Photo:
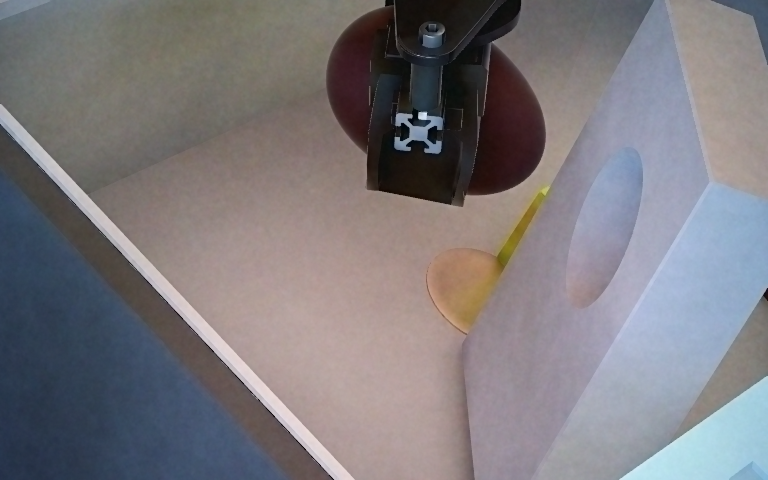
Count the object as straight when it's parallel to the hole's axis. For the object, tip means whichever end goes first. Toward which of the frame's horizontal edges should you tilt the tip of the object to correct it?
Toward the top edge
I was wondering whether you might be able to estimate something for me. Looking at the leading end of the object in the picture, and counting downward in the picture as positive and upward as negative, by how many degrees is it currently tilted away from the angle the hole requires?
+11.5°
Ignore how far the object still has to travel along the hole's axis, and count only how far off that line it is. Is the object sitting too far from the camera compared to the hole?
Yes
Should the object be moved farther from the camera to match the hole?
No
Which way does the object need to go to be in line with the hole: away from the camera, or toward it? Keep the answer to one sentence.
It needs to go toward the camera.
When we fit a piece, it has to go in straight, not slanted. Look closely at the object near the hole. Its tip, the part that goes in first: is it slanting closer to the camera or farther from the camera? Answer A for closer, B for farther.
B
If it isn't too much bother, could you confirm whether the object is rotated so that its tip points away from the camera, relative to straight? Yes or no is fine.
Yes
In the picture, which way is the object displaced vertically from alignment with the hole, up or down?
Up
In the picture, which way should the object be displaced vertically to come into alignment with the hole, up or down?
Down
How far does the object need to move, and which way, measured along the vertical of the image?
9.0 mm toward the bottom
